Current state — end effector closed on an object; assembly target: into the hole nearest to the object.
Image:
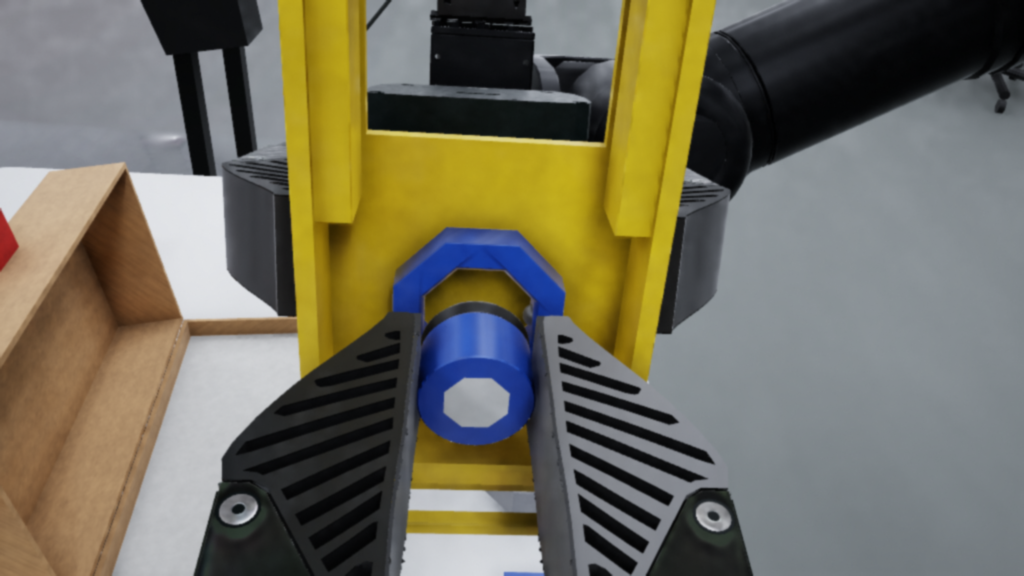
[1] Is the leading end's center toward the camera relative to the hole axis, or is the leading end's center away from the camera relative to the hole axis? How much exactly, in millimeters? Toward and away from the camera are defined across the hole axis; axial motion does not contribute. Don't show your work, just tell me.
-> away, 0.3 mm

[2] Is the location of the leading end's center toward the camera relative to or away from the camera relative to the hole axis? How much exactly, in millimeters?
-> away, 0.3 mm
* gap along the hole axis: 6.8 mm
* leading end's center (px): (474, 339)
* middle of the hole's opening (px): (477, 321)
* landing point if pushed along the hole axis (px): (474, 322)
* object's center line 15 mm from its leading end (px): (475, 387)
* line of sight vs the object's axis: 37.2 deg
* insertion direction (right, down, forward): [-0.05, -0.47, 0.88]

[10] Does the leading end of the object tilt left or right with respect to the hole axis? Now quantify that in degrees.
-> left, 0.2 deg
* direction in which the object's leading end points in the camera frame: [-0.05, -0.55, 0.83]
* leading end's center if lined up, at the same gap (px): (478, 338)

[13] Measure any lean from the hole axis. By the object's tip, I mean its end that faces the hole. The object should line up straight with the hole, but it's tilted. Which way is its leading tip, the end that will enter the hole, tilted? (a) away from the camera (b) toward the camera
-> b
